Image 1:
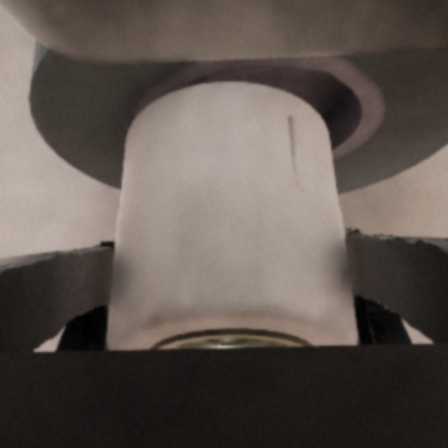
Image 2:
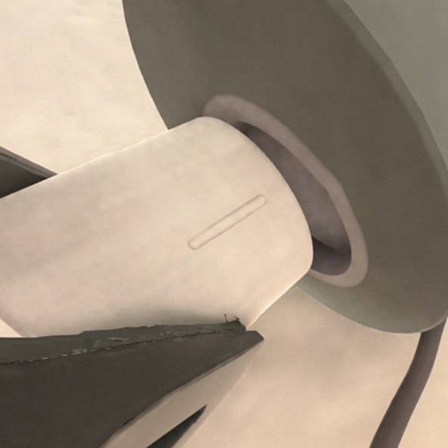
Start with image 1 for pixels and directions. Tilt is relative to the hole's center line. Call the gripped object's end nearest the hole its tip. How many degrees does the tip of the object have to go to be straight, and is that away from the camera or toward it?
7°, toward the camera
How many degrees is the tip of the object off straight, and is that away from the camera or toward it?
7°, away from the camera
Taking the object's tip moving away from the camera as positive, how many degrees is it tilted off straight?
7°
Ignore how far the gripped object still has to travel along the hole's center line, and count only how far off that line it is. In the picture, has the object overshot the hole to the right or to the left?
It has overshot to the left.
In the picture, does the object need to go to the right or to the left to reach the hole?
It needs to go to the right.
